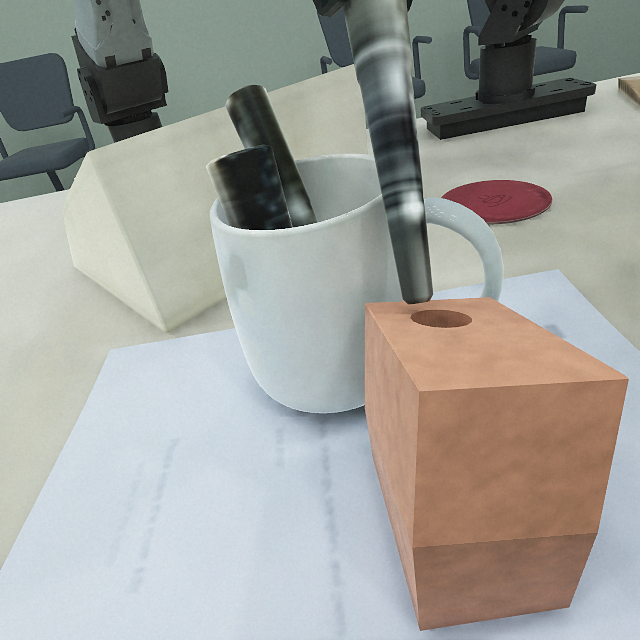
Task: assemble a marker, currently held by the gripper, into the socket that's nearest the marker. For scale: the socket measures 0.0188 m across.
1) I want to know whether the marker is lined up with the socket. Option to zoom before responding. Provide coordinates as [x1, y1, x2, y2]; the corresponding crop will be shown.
[330, 150, 540, 360]
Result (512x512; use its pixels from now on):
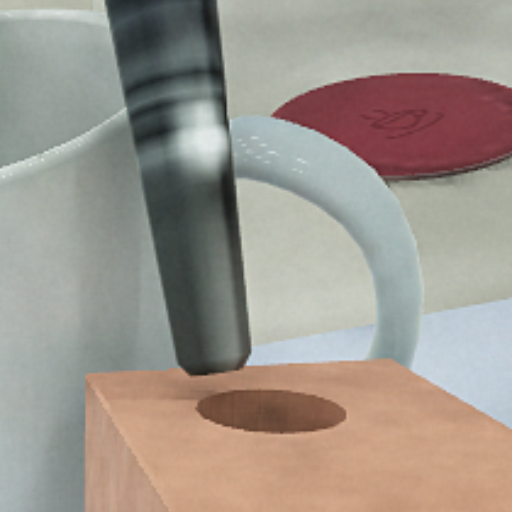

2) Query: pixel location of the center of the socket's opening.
[270, 410]

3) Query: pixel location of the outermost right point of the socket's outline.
[347, 413]

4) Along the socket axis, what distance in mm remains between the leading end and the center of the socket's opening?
4 mm

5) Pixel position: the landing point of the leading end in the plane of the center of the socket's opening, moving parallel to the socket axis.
[215, 400]

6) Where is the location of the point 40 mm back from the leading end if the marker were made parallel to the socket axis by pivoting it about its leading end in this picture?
[229, 57]

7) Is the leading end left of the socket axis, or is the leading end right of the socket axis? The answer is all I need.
left

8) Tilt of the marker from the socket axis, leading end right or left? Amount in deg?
right, 11 deg

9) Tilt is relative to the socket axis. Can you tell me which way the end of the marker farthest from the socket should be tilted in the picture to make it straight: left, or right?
Right

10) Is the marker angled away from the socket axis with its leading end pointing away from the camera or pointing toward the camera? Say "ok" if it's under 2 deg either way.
toward

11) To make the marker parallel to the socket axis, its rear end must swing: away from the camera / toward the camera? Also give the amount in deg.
toward, 13 deg
